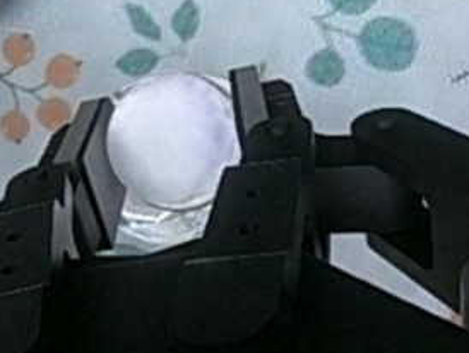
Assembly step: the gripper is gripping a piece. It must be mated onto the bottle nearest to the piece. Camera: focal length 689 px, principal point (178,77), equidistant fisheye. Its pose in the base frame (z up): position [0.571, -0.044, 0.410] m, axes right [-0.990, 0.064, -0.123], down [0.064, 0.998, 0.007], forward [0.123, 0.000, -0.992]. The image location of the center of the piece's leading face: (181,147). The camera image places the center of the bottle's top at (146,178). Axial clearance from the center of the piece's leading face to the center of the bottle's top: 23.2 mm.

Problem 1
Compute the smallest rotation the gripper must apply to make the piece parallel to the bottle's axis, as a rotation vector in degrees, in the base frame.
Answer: [-16, -2, 0]
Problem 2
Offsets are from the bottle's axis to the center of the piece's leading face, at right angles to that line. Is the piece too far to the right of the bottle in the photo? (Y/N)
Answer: Y
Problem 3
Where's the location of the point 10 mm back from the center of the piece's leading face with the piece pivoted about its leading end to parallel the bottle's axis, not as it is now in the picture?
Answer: (175,152)
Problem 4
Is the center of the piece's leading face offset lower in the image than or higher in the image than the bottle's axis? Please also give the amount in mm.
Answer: 11.3 mm higher
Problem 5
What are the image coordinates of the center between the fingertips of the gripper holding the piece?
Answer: (177,129)
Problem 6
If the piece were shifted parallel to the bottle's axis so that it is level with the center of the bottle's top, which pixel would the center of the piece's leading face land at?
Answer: (191,138)
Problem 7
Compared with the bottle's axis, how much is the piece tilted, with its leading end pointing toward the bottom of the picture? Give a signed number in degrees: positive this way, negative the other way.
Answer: 15
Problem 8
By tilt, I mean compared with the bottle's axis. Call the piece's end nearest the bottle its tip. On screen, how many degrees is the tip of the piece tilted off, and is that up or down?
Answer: 15°, down
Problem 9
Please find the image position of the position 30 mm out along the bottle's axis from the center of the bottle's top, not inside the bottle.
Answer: (125,197)
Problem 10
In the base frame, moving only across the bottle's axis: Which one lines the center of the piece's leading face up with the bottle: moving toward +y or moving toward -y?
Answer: +y
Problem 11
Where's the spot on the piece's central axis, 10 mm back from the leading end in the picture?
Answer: (173,140)
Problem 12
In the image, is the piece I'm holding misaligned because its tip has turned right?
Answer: Yes
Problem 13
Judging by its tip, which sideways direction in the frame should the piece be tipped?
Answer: Left
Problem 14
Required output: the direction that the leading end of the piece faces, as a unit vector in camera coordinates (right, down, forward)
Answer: [0.17, 0.26, 0.95]
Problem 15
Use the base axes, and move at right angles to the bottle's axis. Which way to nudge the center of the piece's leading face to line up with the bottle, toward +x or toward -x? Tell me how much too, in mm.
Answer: 13.1 mm +x
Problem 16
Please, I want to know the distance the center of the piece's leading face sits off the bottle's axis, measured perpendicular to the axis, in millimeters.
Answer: 16.8
